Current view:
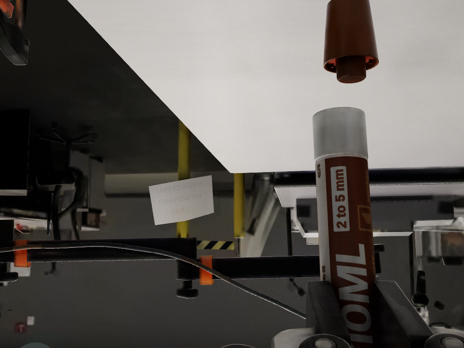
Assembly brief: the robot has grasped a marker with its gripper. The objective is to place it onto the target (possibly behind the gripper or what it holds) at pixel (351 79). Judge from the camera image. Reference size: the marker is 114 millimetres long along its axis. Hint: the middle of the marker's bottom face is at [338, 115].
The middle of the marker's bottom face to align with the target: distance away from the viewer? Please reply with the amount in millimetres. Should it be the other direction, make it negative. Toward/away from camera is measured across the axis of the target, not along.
2

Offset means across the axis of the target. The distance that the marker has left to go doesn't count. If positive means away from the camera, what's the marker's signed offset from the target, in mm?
-2 mm

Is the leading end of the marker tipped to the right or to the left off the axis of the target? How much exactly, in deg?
0.8 degrees left

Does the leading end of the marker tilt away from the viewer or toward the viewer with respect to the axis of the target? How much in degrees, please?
5.2 degrees away
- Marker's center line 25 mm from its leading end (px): [342, 186]
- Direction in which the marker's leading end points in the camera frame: [-0.01, -0.97, 0.24]
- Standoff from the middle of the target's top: 13 mm
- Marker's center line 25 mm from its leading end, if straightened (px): [341, 188]
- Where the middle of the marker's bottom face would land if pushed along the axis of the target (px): [336, 79]
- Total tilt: 5.2 degrees
